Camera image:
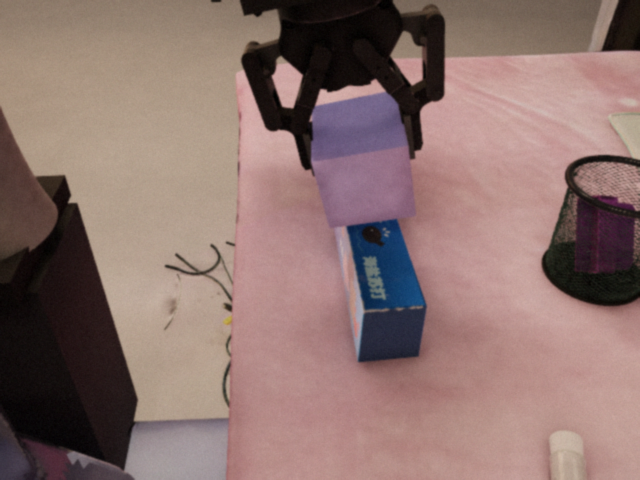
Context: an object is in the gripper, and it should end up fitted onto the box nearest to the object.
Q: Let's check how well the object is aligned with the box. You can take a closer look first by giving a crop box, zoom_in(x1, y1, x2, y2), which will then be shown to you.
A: zoom_in(160, 0, 520, 360)
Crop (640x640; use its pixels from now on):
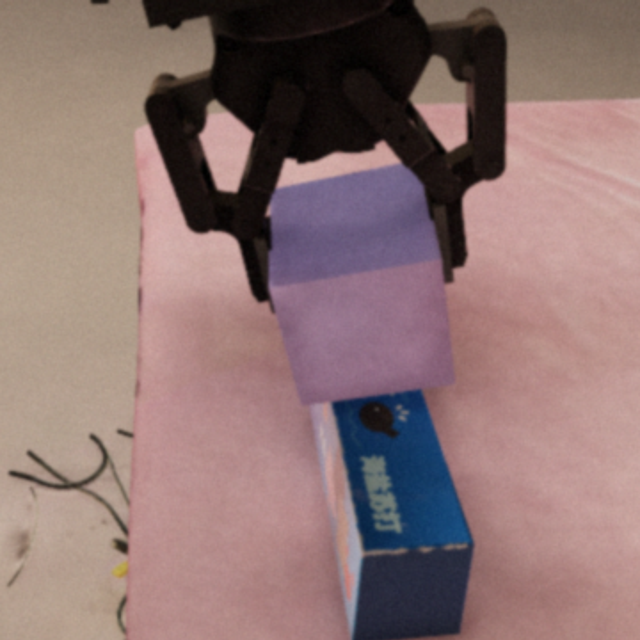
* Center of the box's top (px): (375, 392)
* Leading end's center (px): (373, 342)
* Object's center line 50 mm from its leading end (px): (357, 259)
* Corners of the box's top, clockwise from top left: (305, 285), (386, 282), (476, 544), (361, 551)
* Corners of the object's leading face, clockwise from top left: (300, 304), (439, 282), (455, 385), (301, 407)
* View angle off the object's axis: 47°
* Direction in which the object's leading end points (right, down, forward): [0.20, 0.66, 0.72]
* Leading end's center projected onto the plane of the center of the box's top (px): (370, 377)
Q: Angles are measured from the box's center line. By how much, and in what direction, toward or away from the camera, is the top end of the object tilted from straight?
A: 12° toward the camera
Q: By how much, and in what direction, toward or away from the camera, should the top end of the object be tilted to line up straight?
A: 12° away from the camera
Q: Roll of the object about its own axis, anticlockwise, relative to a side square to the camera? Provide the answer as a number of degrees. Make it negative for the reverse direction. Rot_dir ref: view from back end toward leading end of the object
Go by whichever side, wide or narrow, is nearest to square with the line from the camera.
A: -4
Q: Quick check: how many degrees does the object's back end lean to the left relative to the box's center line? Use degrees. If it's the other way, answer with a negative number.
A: 11
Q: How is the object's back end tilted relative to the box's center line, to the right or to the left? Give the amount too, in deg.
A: Left, 11°
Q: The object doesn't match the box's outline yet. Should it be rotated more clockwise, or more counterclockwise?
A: It should be rotated more counterclockwise.
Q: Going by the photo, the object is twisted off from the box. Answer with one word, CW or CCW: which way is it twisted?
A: CW
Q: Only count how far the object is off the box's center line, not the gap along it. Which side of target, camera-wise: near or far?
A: Far.
